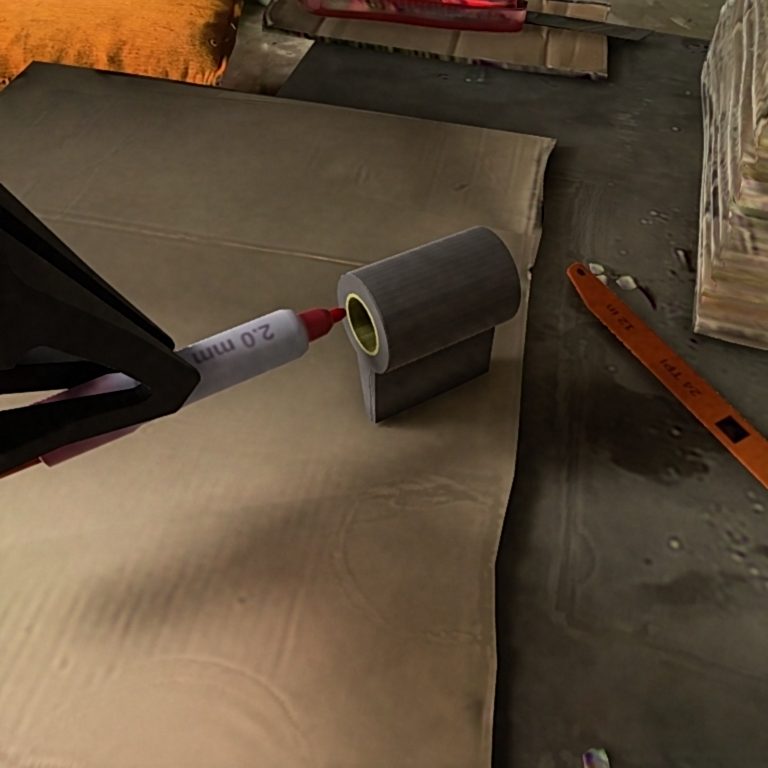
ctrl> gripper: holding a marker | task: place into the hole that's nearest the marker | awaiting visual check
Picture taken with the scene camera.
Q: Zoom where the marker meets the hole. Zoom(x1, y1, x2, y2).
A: zoom(150, 200, 430, 480)
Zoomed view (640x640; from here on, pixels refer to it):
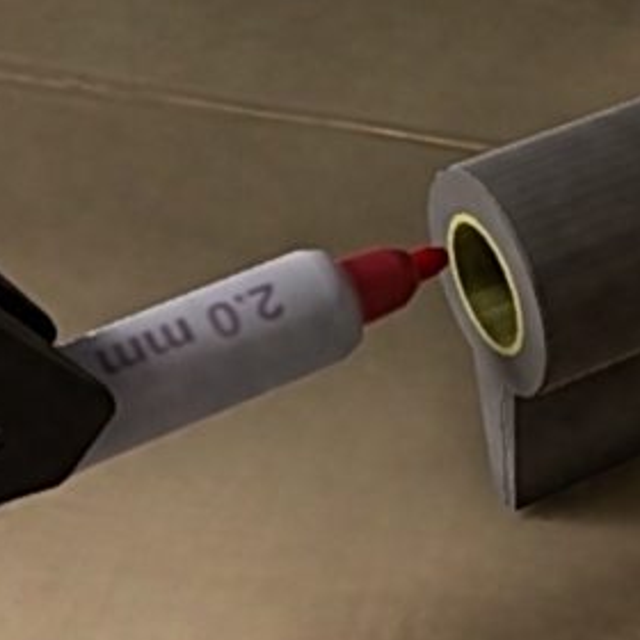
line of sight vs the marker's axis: 71°
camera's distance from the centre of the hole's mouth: 22.8 cm
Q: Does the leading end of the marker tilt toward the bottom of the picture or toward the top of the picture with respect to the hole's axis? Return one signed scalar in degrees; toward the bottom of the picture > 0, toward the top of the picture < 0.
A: -1
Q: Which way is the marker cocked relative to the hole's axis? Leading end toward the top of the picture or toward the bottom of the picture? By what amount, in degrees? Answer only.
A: up, 1°
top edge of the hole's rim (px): [459, 221]
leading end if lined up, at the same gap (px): [474, 289]
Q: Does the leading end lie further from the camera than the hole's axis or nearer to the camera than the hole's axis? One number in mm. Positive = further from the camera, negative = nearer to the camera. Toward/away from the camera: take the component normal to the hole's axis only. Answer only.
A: 4
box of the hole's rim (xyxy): [452, 221, 518, 348]
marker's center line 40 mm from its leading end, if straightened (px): [178, 357]
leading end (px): [449, 253]
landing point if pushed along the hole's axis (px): [459, 250]
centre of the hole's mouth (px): [484, 285]
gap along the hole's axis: 2 mm
